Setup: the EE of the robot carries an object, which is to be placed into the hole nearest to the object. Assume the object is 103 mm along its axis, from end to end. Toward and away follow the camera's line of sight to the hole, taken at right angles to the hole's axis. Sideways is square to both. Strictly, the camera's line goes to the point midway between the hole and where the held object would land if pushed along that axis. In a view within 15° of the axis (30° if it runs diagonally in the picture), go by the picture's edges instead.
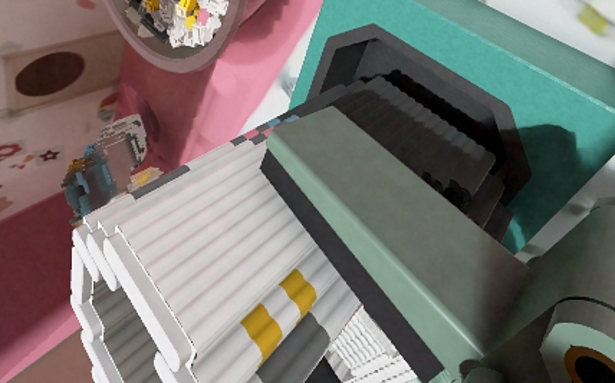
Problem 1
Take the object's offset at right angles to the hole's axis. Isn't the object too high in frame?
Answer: No
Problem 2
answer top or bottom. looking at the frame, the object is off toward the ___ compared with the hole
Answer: bottom
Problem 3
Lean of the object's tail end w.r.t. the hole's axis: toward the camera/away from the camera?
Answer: Toward
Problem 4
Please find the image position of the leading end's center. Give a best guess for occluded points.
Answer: [397, 171]
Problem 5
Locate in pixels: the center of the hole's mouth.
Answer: [395, 132]
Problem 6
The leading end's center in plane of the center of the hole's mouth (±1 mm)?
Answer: No
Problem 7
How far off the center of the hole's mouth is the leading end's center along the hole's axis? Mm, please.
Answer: 7.4 mm
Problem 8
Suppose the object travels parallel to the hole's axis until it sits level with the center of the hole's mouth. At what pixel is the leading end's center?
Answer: [405, 162]
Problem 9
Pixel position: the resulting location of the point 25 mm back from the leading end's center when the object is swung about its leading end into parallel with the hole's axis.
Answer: [364, 207]
